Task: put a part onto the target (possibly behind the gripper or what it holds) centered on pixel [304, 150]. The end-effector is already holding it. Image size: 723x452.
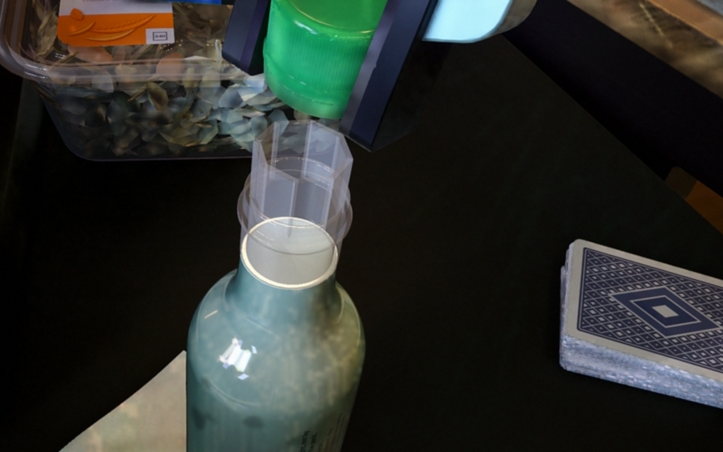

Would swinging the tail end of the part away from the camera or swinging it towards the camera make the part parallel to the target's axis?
away

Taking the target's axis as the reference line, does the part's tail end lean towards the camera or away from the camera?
towards

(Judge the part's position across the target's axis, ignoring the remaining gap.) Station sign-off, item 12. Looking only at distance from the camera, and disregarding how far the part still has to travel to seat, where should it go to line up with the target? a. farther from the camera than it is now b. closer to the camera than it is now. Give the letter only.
b

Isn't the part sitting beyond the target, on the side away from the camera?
Yes

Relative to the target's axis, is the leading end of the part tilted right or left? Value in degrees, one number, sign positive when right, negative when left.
-1.9

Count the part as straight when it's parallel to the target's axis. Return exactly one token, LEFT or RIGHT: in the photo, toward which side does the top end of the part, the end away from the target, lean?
RIGHT
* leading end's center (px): (326, 76)
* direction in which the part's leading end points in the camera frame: [-0.18, 0.63, 0.76]
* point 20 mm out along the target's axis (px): (314, 69)
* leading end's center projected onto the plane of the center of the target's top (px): (318, 129)
